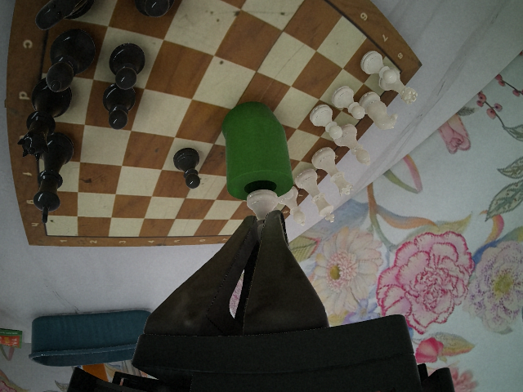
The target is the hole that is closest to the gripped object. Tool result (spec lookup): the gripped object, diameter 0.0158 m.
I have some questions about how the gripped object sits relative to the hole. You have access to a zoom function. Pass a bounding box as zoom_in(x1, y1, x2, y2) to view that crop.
zoom_in(230, 150, 330, 250)
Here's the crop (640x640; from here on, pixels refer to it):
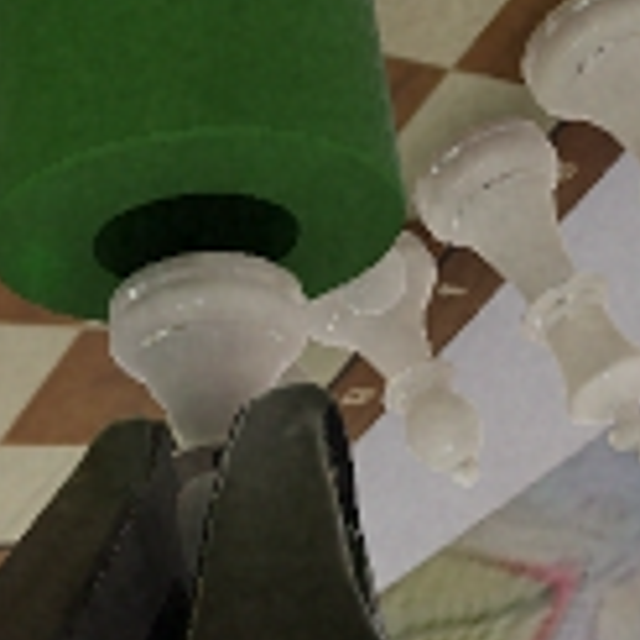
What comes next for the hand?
Tilt the gripped object's back end 6° further from the camera, pivoting on its leading end. Shift the gripped object 4 mm nearer to the camera. Then guide it straight in.
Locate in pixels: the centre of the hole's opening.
(196, 242)
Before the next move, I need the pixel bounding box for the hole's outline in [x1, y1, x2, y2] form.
[91, 192, 300, 286]
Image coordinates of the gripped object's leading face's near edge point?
(201, 249)
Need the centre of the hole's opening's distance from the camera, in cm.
13.3 cm
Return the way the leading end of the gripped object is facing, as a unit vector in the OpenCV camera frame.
[-0.07, -0.86, 0.50]
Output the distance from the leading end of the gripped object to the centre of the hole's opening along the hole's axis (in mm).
3 mm
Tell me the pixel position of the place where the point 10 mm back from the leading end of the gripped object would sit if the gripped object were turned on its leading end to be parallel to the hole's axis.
(218, 417)
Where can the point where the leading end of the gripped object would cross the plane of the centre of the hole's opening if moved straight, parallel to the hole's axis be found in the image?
(202, 264)
